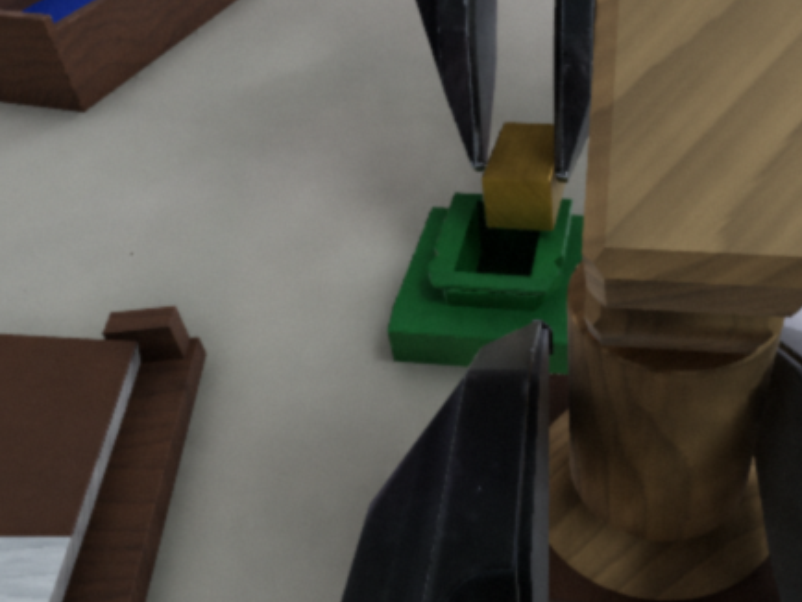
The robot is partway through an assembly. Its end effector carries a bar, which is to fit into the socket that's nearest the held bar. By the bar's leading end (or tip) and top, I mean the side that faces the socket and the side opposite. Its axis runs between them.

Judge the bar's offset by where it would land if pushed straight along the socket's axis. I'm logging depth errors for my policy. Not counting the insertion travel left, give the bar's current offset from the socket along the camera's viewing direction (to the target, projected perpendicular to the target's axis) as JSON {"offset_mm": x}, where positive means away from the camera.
{"offset_mm": 11.6}
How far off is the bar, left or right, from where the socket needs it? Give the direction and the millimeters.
7.0 mm right
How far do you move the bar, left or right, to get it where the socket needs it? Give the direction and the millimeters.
7.0 mm left
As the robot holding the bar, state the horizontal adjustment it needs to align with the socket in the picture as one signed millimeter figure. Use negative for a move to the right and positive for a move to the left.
+7.0 mm
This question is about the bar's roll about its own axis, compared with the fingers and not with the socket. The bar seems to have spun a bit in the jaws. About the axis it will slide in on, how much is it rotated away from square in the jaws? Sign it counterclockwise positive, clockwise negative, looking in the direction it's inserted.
-3°
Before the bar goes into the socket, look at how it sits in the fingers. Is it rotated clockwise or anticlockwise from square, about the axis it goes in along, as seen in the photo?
It's rotated clockwise from square.
